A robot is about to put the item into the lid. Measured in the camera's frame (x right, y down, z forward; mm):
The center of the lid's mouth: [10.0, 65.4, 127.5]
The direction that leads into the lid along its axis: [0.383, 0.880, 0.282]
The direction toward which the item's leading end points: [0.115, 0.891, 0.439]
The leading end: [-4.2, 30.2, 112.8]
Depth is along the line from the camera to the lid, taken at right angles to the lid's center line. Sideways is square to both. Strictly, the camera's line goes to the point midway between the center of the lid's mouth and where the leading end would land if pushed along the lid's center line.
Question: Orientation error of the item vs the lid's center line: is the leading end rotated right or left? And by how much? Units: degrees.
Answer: left, 13°

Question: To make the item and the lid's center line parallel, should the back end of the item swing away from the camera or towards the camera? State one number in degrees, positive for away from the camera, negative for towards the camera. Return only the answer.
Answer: 13

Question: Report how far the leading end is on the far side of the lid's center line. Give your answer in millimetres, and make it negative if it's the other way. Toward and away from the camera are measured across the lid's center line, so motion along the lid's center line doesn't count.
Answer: -3.5
